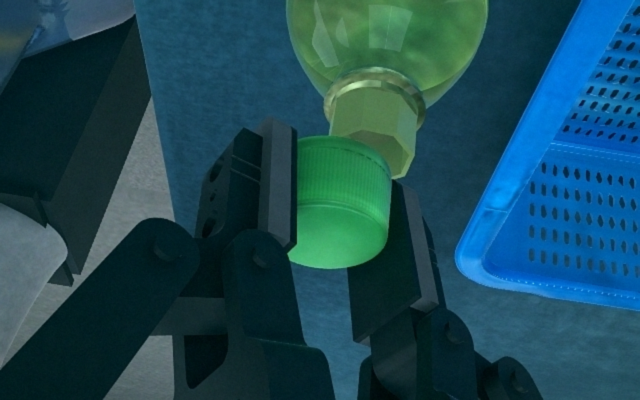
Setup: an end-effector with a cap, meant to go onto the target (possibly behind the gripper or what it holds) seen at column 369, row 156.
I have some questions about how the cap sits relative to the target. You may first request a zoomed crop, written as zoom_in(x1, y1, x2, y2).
zoom_in(190, 0, 490, 300)
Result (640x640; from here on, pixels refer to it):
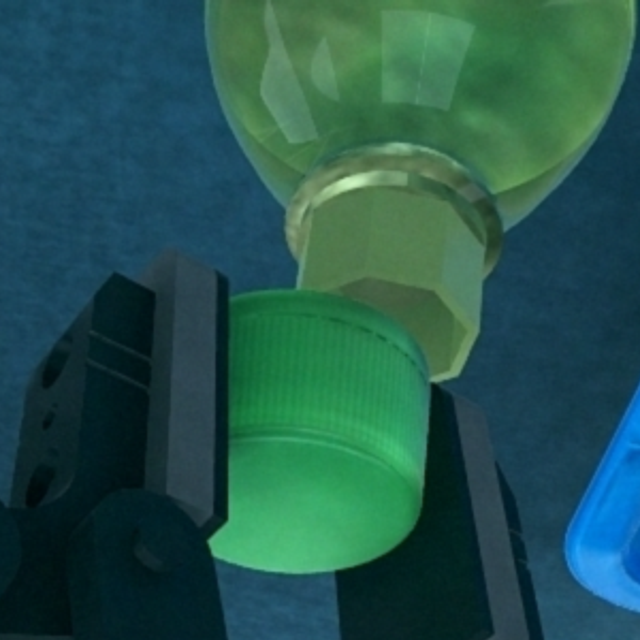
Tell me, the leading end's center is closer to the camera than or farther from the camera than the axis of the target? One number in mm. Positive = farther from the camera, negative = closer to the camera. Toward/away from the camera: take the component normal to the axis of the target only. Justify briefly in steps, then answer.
Leading end at (296, 376), target at (383, 334)
Gap along the axis ≈ 18.7 mm
Pushed straight on, it lands at (314, 257)
Its miss has a component of 66.9 px closer to the camera
Scale that way ≈ 5.25 px/mm
Offset = 66.9 / 5.25 = 12.7 mm
Answer: -12.7
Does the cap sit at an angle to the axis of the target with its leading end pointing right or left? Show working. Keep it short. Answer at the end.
Leading end at (296, 376)
10 mm back along its center line: (290, 446)
If it were straight, that would be at (285, 446)
The difference has a component of 5.5 px right
At about 9.01 px/mm, that's 5.5 / 9.01 = 0.6 mm
Its rear end leans asin(0.6 / 10) = 3° that way, so its leading end points left
Answer: Left
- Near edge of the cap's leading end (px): (304, 287)
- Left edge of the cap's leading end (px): (163, 364)
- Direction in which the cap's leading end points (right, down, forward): [0.07, -0.81, 0.58]
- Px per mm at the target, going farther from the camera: 5.0
